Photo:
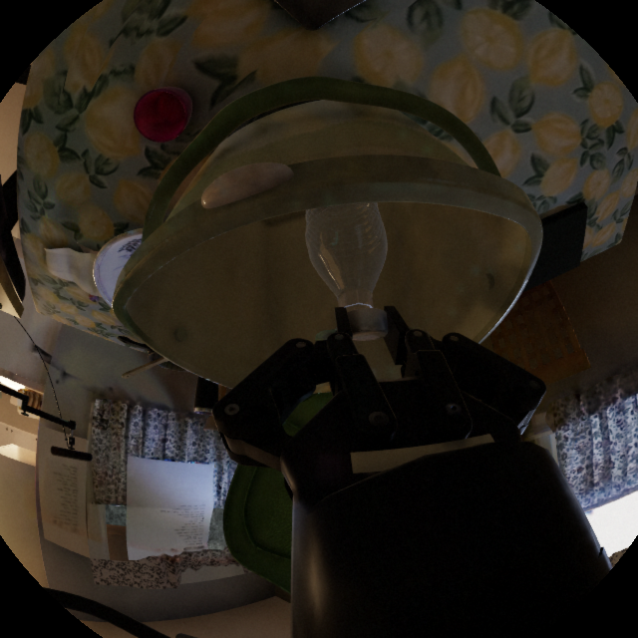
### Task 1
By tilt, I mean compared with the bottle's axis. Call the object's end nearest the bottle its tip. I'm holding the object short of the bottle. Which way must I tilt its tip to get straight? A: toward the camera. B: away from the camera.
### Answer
B
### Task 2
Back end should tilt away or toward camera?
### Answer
toward
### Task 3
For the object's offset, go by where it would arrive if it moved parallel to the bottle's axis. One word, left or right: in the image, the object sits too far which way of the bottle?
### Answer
right
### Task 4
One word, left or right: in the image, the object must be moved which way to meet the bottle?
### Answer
left
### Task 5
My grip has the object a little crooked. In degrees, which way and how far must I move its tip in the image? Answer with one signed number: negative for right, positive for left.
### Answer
3°
